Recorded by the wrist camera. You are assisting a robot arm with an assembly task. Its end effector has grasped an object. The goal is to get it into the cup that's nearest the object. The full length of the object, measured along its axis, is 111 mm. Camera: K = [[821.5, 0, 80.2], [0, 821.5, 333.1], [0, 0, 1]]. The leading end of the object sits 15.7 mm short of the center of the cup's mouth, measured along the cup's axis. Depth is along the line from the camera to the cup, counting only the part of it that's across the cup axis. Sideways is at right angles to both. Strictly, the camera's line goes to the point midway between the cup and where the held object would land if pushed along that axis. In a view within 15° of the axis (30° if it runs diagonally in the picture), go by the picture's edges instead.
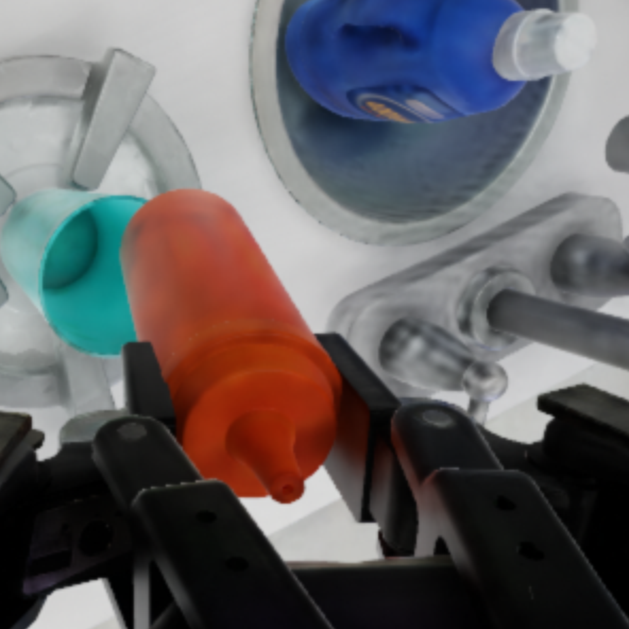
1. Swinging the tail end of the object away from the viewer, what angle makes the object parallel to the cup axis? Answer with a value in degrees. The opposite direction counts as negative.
12

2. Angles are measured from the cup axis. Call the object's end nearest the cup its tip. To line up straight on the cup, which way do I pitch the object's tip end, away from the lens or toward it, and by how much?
Toward the lens, 12°

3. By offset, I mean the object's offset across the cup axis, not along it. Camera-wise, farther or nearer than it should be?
Farther

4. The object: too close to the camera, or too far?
Too far

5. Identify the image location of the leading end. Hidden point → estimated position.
(183, 250)

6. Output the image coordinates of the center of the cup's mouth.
(118, 278)

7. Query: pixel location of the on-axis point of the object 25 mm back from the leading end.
(197, 282)

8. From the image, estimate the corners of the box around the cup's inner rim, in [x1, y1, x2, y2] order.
[43, 200, 188, 354]

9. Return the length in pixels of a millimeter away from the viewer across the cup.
3.1

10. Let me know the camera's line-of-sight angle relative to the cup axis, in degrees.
25°

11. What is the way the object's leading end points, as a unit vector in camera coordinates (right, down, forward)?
[-0.03, -0.42, 0.91]

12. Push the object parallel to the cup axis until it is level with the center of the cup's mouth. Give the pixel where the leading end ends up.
(160, 240)

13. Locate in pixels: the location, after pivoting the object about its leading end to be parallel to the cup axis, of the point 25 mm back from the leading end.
(227, 268)
